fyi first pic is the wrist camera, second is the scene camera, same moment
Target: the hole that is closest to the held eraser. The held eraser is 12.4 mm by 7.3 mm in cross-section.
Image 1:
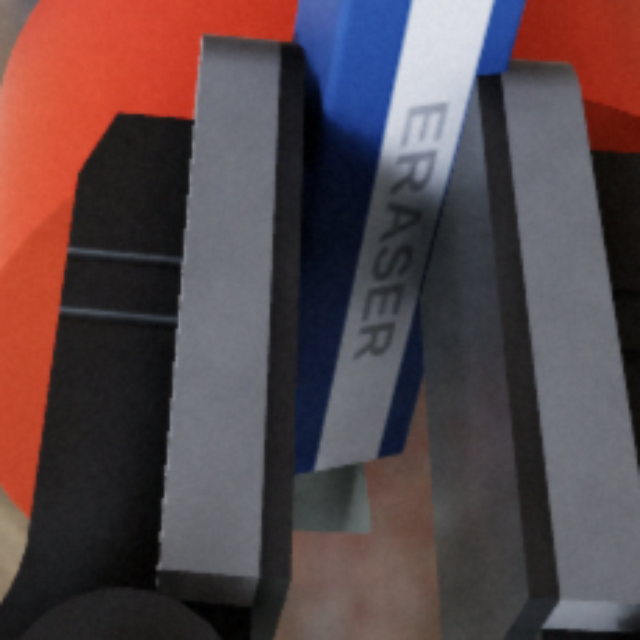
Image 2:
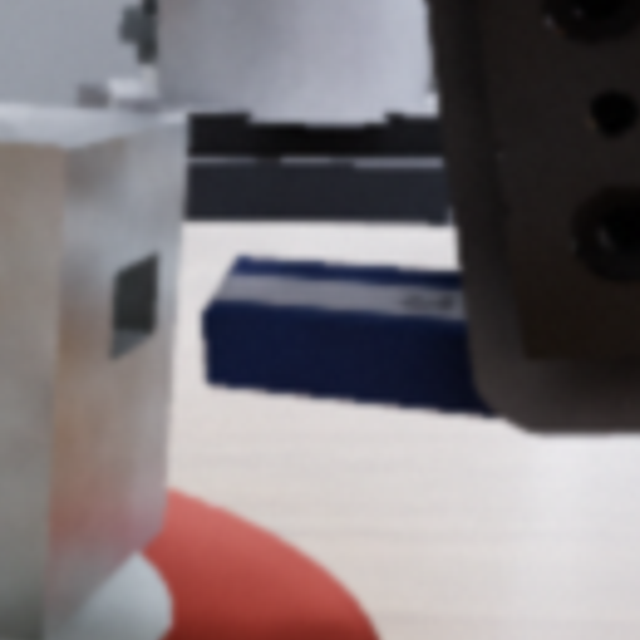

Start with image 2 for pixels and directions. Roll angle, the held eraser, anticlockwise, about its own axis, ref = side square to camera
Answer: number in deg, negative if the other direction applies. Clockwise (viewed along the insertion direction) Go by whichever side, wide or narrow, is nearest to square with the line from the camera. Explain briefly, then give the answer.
Across its leading end, its midline runs from (218, 281) to (221, 356)
Square to the camera, that would run from (222, 277) to (216, 360)
So it's rolled about 27° anticlockwise
=> +27

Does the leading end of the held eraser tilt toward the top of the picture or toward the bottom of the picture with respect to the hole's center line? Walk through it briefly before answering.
Leading end at (219, 319)
10 mm back along its center line: (342, 330)
If it were straight, that would be at (341, 334)
The difference has a component of 4.6 px toward the top of the picture
At about 11.89 px/mm, that's 4.6 / 11.89 = 0.4 mm
Its back end leans asin(0.4 / 10) = 2° that way, so its leading end points toward the bottom of the picture
=> down

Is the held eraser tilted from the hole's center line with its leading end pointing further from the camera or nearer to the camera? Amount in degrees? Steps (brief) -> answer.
If it were straight, the held eraser would be seen about 77° from end-on
It's seen about 77° from end-on
Its back end leans 77 - 77 = 0°
=> 0°

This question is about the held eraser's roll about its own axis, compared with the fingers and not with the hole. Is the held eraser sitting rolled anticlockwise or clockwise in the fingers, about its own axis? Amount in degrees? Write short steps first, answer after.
Across its leading end, its midline runs from (218, 281) to (221, 356)
Square in the fingers, that would run from (221, 277) to (218, 360)
So it's rolled about 17° anticlockwise
=> 17° anticlockwise

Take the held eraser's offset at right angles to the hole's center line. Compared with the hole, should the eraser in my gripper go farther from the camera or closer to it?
It should go farther from the camera.

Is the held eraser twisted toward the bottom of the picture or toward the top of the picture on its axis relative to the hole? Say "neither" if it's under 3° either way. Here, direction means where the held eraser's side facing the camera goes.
down

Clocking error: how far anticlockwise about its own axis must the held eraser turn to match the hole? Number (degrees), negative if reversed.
-15
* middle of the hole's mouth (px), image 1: (290, 488)
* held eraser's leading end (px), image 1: (319, 433)
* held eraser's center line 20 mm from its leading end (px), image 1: (352, 274)
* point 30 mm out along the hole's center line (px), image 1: (337, 246)
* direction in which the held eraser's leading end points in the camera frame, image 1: [-0.07, 0.75, 0.66]
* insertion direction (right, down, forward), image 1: [-0.08, 0.77, 0.63]
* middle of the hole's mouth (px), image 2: (135, 305)
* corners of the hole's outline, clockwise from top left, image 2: (115, 272), (160, 250), (154, 335), (110, 363)
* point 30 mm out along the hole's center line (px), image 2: (507, 352)
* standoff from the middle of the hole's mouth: 7.8 mm
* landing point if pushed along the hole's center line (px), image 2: (130, 307)
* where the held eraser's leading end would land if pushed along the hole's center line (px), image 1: (308, 489)
